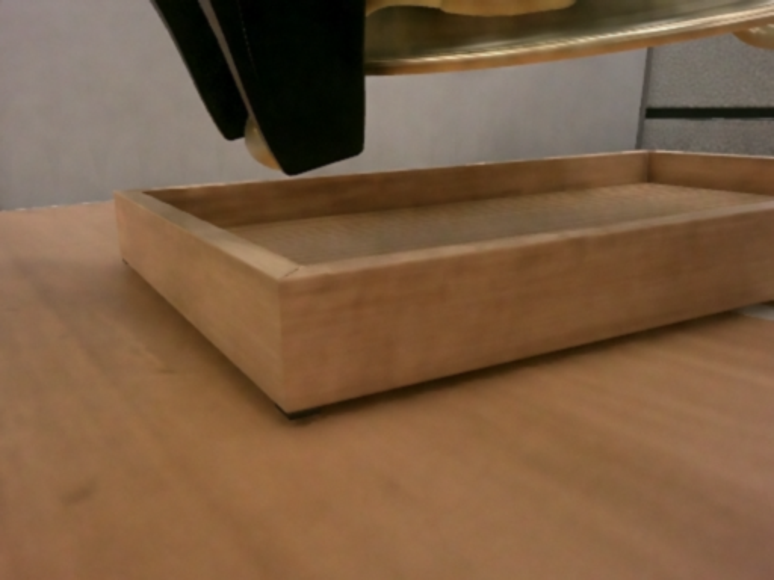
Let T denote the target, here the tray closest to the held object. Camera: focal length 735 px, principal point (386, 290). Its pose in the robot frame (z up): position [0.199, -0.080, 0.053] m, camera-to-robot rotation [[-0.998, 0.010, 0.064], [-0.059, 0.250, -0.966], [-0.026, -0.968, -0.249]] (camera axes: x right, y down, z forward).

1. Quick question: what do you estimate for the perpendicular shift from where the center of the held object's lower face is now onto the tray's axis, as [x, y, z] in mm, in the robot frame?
[0.7, 2.0, 0.0]
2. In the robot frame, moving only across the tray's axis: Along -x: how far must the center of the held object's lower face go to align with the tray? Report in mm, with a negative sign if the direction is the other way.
-0.7
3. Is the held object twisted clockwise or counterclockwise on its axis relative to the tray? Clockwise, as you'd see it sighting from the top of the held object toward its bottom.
Clockwise
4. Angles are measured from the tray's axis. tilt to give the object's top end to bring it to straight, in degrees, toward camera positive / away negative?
-10°
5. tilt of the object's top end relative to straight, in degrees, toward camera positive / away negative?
+10°
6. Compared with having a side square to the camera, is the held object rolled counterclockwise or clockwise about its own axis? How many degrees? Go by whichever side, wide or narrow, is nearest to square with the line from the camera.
Counterclockwise, 34°
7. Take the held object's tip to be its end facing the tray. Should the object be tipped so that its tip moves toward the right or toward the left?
Its tip should move toward the left.
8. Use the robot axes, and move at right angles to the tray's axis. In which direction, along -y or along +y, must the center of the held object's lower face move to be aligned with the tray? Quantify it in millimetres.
Can't tell exactly from this view: probably between 0.0 mm and 11.0 mm +y. I'd look again from closer, or from another side.
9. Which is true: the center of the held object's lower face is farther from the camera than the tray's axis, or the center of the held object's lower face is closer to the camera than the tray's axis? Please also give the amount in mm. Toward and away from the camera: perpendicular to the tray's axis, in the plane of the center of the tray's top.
Unclear from this view: somewhere between 8.0 mm closer and 12.0 mm farther. I'd look again from closer, or from another side.
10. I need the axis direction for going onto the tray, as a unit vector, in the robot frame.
[0.00, 0.00, -1.00]
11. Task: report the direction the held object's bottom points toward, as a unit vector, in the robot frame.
[-0.11, -0.16, -0.98]
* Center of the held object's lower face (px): (560, 101)
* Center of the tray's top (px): (557, 181)
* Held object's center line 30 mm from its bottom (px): (556, 4)
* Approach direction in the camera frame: [0.03, 0.97, 0.25]
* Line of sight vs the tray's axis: 84°
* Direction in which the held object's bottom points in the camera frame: [0.14, 0.91, 0.39]
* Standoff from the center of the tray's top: 25.7 mm
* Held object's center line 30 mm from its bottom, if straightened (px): (563, 4)
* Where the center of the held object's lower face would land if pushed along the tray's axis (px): (558, 180)
